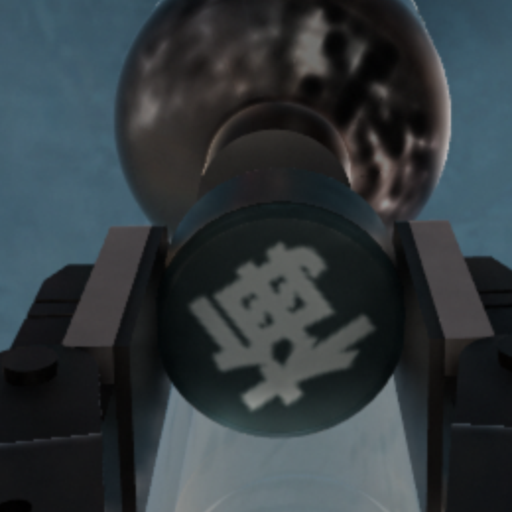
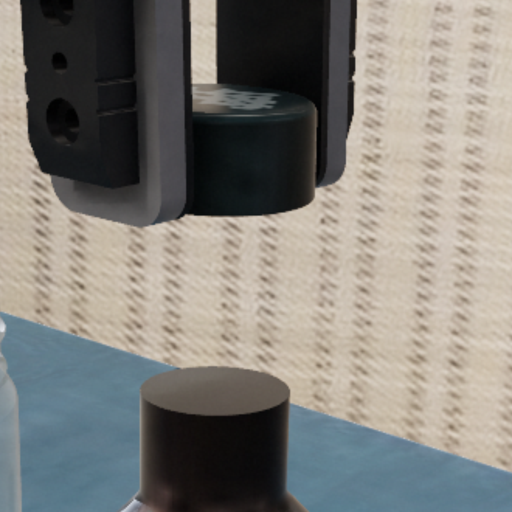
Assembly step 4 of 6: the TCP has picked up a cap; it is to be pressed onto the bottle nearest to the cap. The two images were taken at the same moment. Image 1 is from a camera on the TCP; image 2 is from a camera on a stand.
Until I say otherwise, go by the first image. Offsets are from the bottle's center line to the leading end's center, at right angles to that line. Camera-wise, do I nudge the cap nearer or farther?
farther

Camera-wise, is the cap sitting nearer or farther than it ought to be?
nearer

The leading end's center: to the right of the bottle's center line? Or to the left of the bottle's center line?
right

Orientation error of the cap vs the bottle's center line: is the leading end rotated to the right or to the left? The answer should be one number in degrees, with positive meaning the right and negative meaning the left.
-1
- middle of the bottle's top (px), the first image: (275, 204)
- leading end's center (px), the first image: (281, 278)
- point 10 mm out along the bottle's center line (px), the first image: (273, 227)
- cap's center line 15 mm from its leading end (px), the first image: (281, 327)
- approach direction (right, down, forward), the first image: [-0.04, -0.23, 0.97]
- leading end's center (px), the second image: (217, 194)
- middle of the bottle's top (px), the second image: (215, 389)
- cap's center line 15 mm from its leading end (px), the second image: (217, 97)
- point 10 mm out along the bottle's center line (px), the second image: (216, 331)
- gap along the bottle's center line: 33.2 mm
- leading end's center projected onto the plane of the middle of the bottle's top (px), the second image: (215, 394)
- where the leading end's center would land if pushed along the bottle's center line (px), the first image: (286, 195)
